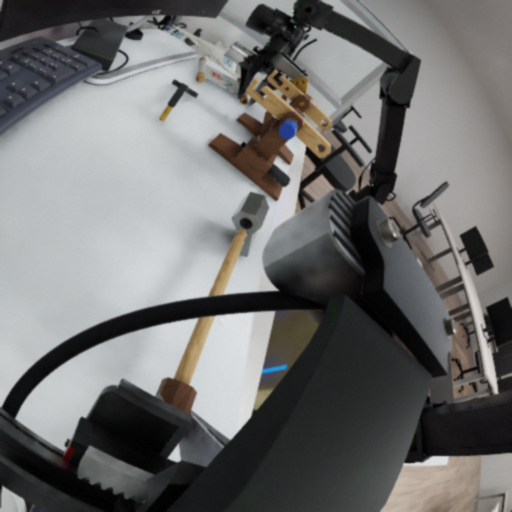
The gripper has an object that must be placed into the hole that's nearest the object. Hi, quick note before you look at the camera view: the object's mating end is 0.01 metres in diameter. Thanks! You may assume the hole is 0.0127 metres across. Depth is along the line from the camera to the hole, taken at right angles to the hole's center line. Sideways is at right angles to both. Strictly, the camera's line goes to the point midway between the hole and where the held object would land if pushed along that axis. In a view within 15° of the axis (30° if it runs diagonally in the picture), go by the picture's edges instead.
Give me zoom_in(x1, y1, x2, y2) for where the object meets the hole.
zoom_in(200, 190, 300, 290)
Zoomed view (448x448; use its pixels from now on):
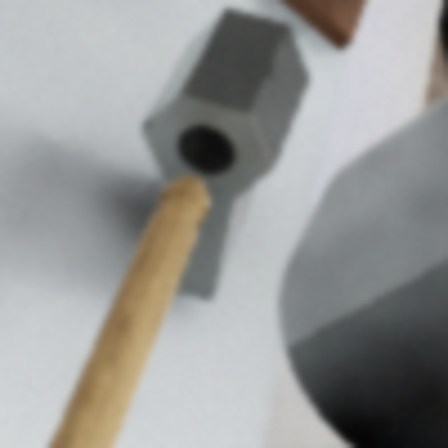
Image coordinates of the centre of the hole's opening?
(206, 150)
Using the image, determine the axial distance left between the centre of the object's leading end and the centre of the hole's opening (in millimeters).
5 mm
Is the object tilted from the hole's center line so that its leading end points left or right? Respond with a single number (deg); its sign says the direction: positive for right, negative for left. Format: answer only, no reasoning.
-1.3
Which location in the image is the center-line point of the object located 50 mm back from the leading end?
(122, 348)
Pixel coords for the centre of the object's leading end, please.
(191, 185)
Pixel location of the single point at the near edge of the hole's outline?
(216, 129)
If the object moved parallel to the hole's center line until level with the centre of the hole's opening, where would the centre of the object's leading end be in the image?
(198, 169)
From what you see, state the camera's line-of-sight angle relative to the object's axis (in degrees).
39.0°
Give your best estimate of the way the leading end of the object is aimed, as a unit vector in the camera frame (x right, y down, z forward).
[0.21, -0.65, 0.73]
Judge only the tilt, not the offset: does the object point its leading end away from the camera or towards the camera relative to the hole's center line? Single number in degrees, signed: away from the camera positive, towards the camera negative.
4.5
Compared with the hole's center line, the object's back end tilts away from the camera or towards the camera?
towards
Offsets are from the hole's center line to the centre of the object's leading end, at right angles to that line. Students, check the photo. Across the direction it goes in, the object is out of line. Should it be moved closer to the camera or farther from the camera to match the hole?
Closer
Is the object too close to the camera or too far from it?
Too far
